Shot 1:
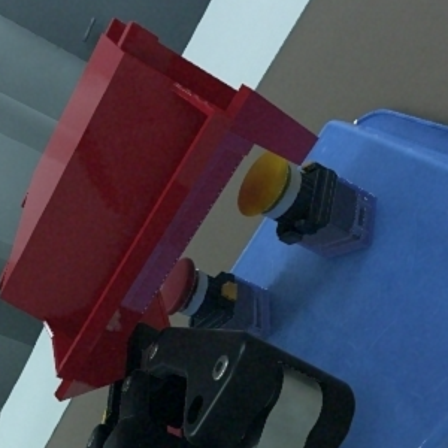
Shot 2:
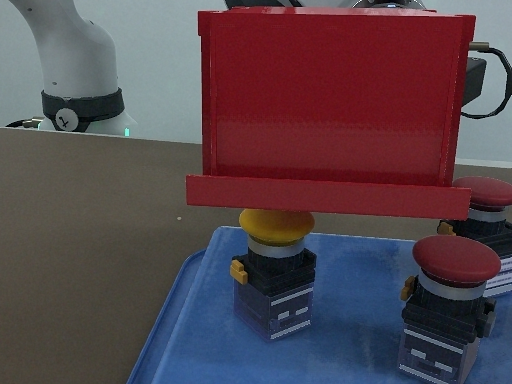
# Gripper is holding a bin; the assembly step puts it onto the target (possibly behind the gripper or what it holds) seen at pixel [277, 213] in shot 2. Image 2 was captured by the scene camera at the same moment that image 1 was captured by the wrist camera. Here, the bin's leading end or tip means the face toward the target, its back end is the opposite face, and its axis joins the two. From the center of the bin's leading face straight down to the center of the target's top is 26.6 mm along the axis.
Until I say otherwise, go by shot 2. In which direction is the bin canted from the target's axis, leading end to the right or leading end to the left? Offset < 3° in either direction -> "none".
none
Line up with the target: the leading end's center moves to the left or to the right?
Left
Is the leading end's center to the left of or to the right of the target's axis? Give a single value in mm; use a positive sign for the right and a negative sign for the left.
22.6
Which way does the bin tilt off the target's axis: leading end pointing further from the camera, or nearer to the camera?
Nearer
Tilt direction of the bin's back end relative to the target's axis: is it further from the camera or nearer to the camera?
Further
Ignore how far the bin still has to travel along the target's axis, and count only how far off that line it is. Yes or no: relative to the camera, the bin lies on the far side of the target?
Yes
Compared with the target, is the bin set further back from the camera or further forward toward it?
Further back
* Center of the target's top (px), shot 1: (255, 179)
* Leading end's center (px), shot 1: (195, 198)
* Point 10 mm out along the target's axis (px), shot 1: (240, 171)
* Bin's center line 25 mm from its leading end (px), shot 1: (154, 177)
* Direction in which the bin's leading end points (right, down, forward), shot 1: [0.86, 0.40, 0.33]
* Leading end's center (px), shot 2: (324, 163)
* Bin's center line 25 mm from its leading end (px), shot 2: (327, 115)
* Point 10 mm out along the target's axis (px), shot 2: (278, 195)
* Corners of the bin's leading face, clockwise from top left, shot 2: (238, 129), (415, 136), (467, 221), (186, 205)
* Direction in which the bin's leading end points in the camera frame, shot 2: [-0.01, 0.95, 0.33]
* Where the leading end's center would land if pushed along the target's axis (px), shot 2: (320, 211)
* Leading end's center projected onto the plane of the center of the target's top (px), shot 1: (237, 219)
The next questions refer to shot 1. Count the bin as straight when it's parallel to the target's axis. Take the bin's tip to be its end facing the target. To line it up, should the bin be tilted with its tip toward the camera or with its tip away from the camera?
Tilt it 3.0° with its tip toward the camera.
